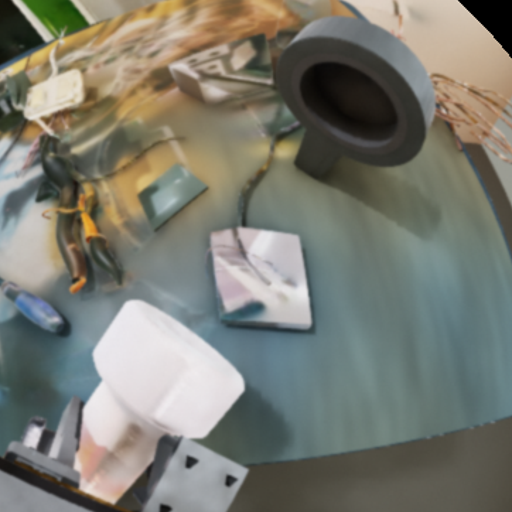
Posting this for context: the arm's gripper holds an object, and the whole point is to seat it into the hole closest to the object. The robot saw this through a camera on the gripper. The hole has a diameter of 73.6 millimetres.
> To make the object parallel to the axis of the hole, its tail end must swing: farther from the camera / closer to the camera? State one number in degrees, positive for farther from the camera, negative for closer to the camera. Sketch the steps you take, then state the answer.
If it were straight, the object would be seen about 90° from end-on
It's seen about 97° from end-on
Its tail end leans 97 - 90 = 7° farther from the camera, so its leading end points closer to the camera
So: -7
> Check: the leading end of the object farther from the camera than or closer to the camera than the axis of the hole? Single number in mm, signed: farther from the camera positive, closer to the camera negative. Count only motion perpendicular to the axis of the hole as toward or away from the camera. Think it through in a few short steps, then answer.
Leading end at (190, 338), hole at (347, 106)
Gap along the axis ≈ 197.7 mm
Pushed straight in, it lands at (357, 94)
Its miss has a component of 15.8 px closer to the camera
Scale that way ≈ 0.96 px/mm
Offset = 15.8 / 0.96 = 16.5 mm
So: -16.5
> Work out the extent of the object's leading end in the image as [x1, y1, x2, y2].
[132, 297, 245, 383]
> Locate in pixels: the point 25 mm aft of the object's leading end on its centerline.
(161, 377)
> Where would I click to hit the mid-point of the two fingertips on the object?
(115, 428)
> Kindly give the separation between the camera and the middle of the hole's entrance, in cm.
27.3 cm
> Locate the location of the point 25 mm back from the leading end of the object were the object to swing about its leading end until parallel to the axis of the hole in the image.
(160, 378)
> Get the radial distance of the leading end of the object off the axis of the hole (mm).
16.5
